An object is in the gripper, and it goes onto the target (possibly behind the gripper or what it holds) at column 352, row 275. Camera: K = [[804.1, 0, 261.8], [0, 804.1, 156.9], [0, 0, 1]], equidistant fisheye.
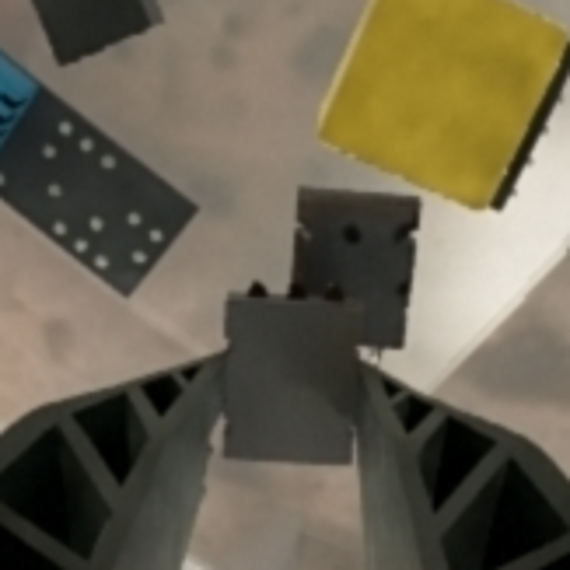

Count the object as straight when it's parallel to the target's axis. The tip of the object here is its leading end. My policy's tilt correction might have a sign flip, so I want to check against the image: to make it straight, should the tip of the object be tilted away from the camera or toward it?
The tip should be tilted toward the camera.

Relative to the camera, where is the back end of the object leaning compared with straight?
Toward the camera

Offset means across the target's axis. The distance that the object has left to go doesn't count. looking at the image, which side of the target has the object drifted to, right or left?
left

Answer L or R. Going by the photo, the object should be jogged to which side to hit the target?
R

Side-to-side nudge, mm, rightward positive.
8.1 mm

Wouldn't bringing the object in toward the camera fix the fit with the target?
Yes

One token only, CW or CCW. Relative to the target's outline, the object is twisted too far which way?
CCW
